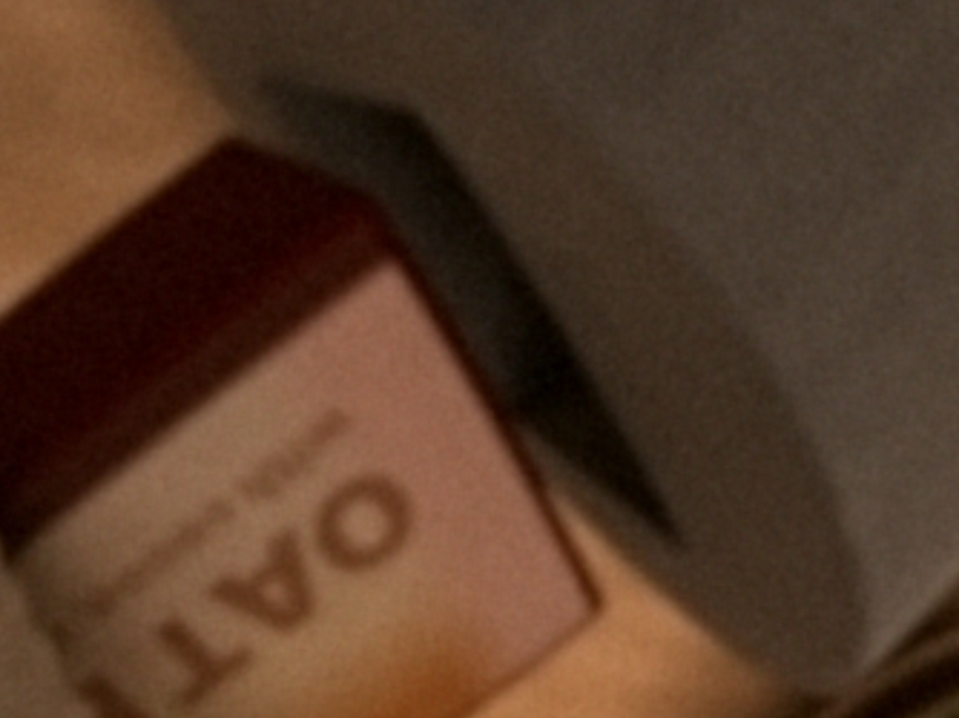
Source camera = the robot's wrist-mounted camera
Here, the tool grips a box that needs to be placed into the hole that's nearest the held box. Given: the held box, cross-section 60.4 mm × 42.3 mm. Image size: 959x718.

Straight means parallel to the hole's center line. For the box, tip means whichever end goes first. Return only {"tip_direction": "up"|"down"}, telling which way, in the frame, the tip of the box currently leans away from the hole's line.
{"tip_direction": "down"}
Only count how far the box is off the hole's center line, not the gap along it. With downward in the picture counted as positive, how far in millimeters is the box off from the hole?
+0.8 mm
